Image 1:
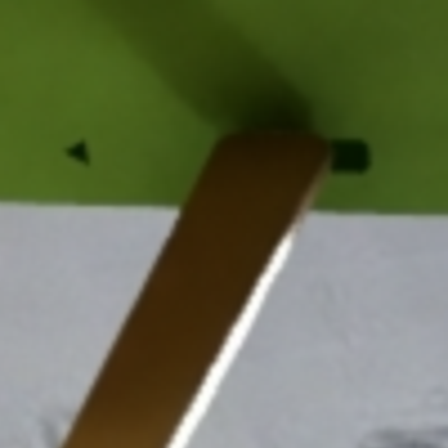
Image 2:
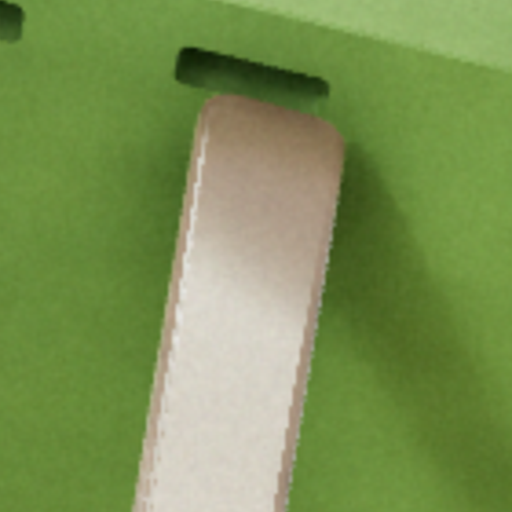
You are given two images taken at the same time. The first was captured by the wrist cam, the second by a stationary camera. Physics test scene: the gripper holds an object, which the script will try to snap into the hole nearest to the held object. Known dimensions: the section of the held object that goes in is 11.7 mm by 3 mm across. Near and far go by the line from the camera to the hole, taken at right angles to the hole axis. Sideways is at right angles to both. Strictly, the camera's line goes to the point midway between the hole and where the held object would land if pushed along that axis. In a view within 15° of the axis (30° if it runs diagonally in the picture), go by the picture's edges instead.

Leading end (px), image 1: (279,142)
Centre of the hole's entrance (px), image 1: (307,155)
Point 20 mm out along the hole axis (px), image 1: (256,253)
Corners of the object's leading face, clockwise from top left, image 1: (225,126), (332,130), (334,158), (227,153)
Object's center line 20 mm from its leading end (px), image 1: (226,244)
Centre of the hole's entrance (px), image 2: (251,81)
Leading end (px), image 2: (274,117)
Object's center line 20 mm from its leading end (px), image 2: (248,271)
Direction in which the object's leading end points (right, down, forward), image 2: [0.08, -0.60, 0.79]
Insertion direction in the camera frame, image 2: [0.08, -0.63, 0.78]
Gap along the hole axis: 1.2 mm
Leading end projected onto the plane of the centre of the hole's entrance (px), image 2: (275,108)
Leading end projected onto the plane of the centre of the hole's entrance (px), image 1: (282,137)
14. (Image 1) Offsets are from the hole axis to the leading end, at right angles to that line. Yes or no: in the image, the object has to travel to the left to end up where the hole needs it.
No
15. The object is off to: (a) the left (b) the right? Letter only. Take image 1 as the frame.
a
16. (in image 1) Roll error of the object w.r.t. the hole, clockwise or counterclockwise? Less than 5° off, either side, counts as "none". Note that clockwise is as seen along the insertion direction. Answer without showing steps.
none
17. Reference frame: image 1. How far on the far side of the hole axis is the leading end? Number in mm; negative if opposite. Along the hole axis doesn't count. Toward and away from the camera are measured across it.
-0.5
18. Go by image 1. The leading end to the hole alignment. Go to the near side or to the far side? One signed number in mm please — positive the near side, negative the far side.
-0.5
